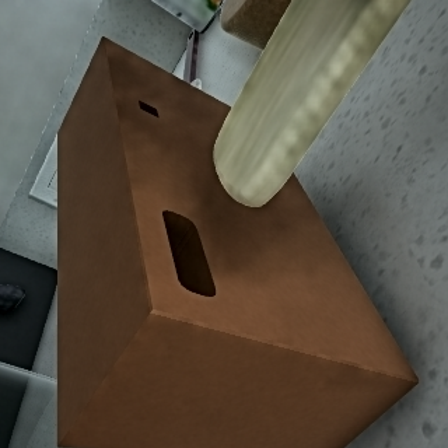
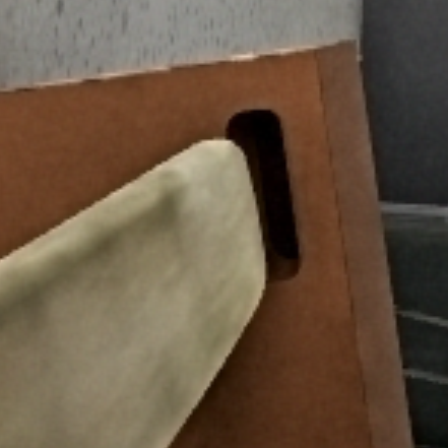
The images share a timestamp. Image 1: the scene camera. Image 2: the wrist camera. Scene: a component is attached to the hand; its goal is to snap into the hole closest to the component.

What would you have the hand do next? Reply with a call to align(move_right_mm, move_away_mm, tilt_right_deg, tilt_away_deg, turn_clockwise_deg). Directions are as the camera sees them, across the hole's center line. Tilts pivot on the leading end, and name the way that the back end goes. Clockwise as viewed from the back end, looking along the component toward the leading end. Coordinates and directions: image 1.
align(0.3, 0.8, 2, -2, 2)
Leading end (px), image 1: [229, 188]
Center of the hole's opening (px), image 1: [188, 250]
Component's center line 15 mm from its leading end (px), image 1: [274, 117]
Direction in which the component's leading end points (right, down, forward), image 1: [-0.53, 0.73, 0.42]
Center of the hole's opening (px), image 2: [262, 196]
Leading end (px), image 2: [240, 210]
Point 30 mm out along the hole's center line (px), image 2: [208, 235]
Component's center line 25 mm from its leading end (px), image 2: [190, 259]
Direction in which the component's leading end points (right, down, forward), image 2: [0.19, -0.11, 0.98]
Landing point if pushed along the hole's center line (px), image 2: [266, 192]
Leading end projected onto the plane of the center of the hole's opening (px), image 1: [185, 251]
